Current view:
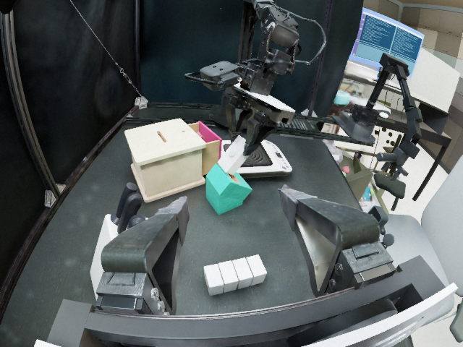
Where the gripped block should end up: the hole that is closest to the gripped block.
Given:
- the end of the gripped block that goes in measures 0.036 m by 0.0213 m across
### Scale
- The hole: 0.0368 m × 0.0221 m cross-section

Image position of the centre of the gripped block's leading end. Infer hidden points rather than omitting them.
(224, 169)
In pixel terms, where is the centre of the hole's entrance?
(231, 176)
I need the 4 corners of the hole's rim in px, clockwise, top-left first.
(223, 169), (230, 171), (240, 183), (233, 180)
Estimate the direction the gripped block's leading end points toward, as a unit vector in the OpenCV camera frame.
[-0.62, 0.75, 0.25]
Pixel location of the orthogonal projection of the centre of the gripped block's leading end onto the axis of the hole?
(232, 175)
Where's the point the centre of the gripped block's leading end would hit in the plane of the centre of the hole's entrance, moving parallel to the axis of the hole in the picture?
(224, 169)
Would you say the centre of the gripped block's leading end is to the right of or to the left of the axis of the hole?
left
